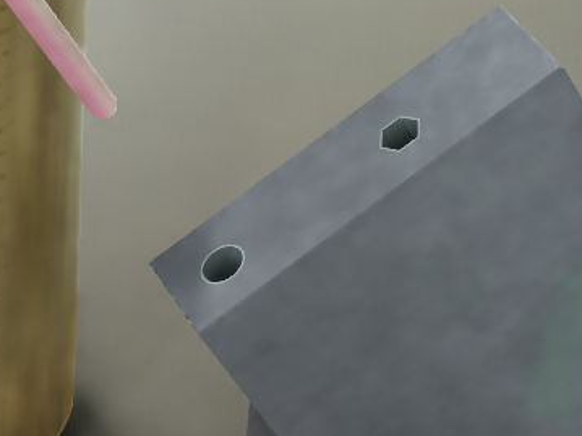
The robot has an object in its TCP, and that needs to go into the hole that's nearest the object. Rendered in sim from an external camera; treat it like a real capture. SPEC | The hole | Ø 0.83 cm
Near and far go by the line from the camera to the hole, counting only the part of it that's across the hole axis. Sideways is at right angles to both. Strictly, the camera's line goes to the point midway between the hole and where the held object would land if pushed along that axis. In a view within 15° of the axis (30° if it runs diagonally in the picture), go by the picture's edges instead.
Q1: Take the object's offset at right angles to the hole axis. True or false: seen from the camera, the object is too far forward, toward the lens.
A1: False

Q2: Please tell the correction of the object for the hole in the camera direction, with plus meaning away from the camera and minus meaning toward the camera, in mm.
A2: -3.3 mm
